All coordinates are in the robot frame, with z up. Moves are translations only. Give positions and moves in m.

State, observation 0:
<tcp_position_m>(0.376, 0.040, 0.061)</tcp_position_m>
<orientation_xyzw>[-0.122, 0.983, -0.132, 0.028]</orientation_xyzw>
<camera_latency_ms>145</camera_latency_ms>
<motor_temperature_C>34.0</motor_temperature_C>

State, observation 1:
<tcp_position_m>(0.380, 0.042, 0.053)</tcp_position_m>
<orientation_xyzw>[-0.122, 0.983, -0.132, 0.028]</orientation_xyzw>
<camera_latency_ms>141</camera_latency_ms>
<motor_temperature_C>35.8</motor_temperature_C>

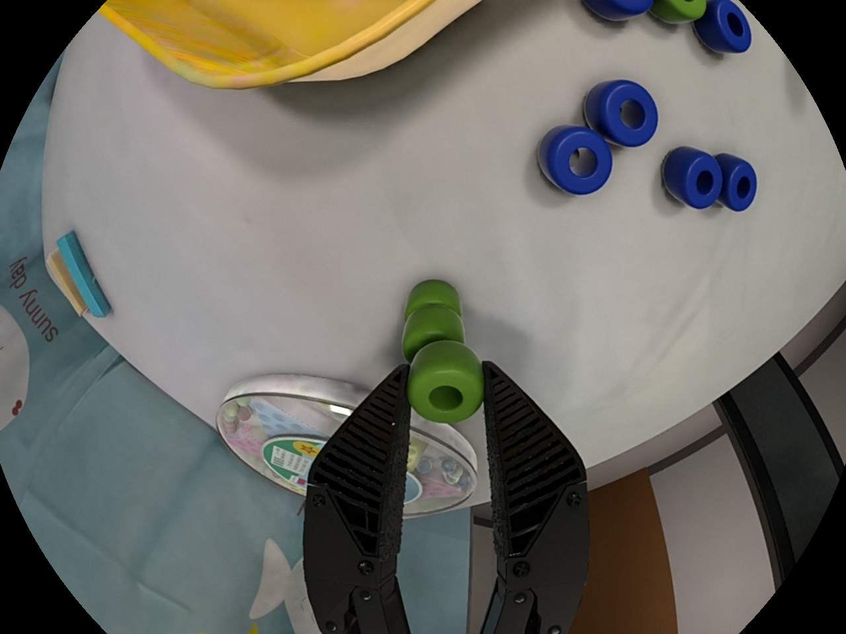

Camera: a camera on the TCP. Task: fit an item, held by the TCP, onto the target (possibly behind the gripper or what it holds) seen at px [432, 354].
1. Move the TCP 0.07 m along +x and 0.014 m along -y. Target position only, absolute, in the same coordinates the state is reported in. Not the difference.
(0.450, 0.028, 0.053)
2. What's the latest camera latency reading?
141 ms
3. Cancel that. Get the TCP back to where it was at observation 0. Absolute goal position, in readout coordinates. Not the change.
(0.376, 0.040, 0.061)
